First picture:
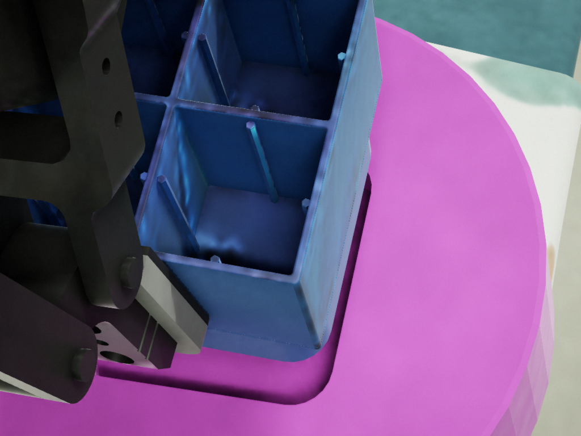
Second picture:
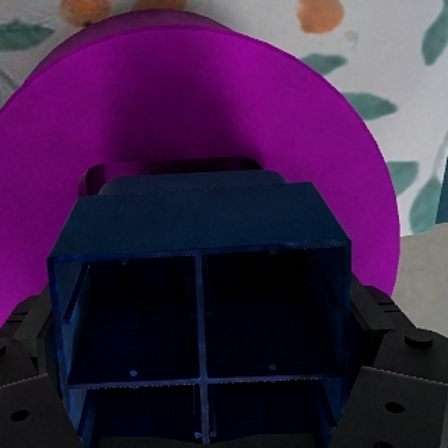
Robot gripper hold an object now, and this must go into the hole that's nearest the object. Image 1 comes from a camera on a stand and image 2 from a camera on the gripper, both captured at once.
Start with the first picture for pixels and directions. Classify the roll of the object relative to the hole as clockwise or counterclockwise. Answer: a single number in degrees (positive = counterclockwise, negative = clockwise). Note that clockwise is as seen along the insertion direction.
-1

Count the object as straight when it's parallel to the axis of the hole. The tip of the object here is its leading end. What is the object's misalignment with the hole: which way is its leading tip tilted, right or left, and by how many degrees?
Left, 5 degrees

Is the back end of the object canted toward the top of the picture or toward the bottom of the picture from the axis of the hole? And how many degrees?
1° down

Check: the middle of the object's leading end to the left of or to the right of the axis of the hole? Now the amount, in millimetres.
2.2 mm right

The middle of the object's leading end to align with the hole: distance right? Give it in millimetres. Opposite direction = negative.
-2.2

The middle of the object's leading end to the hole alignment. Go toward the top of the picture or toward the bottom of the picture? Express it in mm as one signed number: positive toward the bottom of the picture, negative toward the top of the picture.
+6.2

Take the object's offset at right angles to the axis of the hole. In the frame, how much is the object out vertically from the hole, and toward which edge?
6.2 mm, toward the top edge
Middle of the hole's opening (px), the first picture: [223, 264]
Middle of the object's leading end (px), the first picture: [223, 222]
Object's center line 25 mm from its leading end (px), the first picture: [202, 172]
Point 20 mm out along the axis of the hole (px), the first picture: [198, 226]
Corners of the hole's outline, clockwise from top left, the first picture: [135, 136], [378, 159], [323, 410], [65, 370]
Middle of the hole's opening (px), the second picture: [176, 251]
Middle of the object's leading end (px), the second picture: [197, 262]
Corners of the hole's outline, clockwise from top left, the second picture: [75, 165], [266, 154], [272, 333], [92, 342]
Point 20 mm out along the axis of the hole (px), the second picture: [175, 276]
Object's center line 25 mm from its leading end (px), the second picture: [199, 306]
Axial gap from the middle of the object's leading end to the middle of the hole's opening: 8.2 mm
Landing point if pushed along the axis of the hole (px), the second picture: [196, 252]
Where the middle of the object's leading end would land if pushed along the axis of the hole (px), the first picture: [233, 238]

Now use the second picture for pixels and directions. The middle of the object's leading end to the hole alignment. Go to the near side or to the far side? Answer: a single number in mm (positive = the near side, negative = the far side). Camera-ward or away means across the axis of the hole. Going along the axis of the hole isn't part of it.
+0.4
